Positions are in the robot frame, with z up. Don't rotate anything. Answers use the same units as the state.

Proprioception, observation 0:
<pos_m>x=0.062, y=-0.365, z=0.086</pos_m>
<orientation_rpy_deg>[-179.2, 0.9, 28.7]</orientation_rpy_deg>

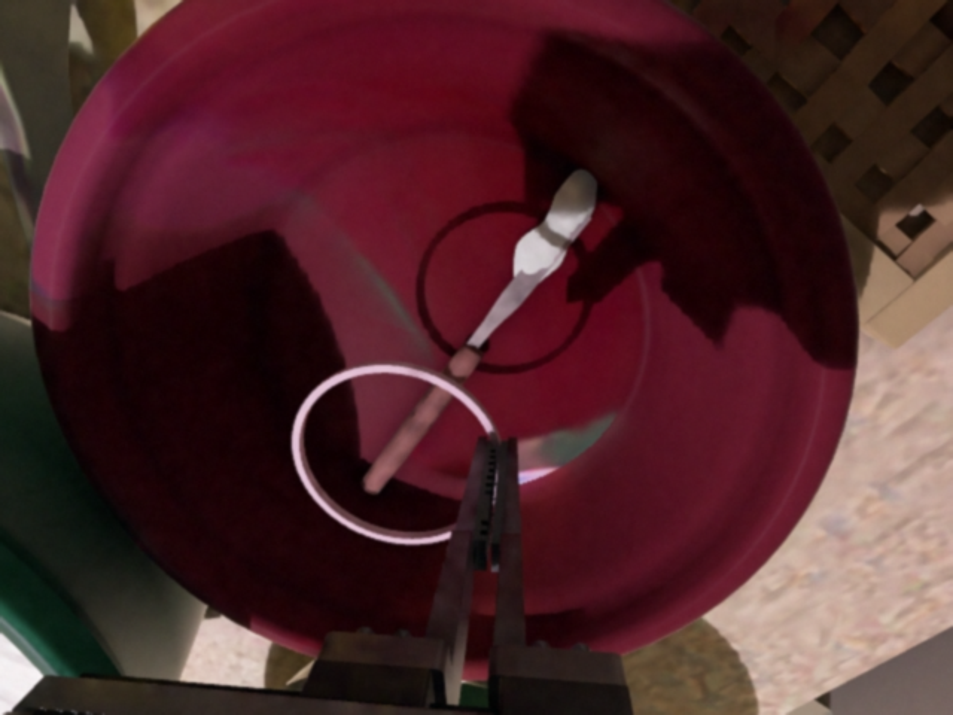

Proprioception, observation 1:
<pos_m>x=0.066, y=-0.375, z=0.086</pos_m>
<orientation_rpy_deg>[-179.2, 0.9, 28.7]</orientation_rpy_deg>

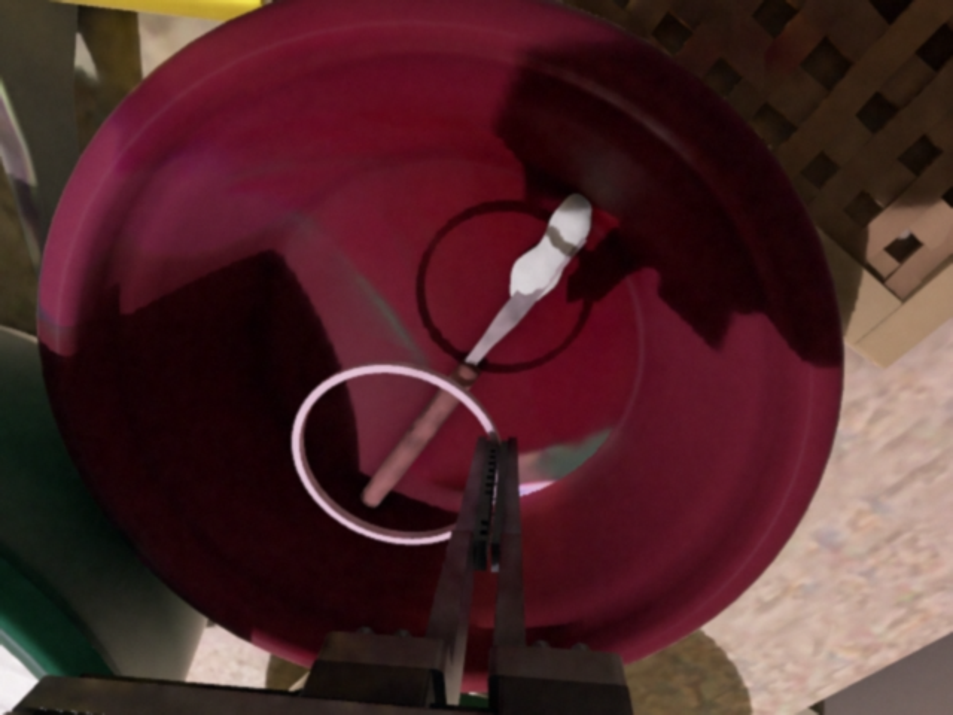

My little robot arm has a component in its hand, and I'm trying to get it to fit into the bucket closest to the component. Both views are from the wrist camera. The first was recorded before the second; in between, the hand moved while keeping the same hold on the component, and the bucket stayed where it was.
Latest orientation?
[-179.2, 0.9, 28.7]
